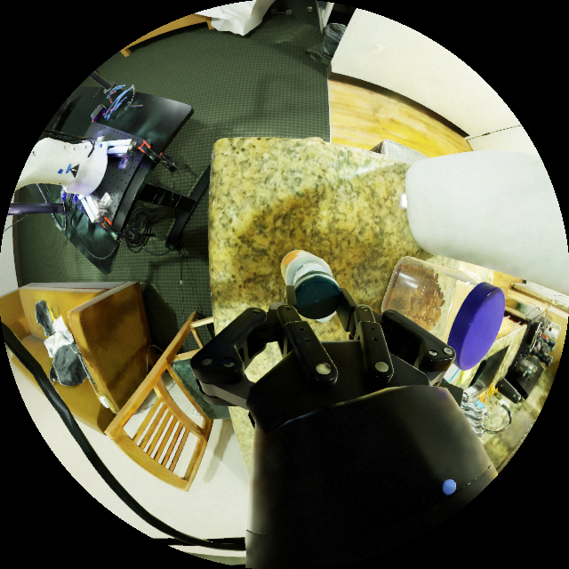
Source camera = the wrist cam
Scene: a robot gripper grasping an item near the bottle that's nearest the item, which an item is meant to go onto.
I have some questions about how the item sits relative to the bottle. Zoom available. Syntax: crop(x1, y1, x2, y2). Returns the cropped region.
crop(250, 230, 350, 330)
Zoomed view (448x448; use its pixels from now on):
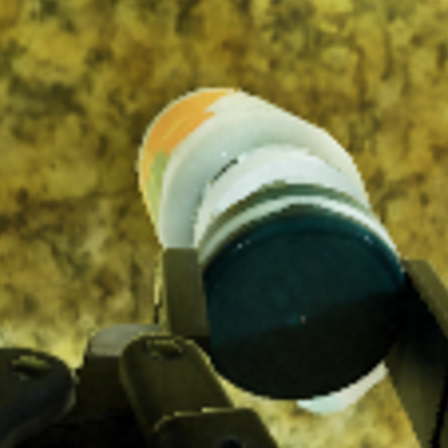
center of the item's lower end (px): (292, 277)
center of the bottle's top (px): (292, 250)
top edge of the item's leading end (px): (300, 182)
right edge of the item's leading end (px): (392, 278)
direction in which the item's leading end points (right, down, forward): [0.01, -0.50, 0.87]
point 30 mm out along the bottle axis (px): (330, 295)
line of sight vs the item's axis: 33°
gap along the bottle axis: 15.8 mm
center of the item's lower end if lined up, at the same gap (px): (310, 271)
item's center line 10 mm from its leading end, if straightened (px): (305, 293)

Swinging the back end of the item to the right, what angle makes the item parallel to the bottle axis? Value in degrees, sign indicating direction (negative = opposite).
5

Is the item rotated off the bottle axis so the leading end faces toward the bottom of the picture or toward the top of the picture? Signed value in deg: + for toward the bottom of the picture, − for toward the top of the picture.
-15

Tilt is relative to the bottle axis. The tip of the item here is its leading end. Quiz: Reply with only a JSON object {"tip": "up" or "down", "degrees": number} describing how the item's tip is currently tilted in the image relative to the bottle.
{"tip": "up", "degrees": 15}
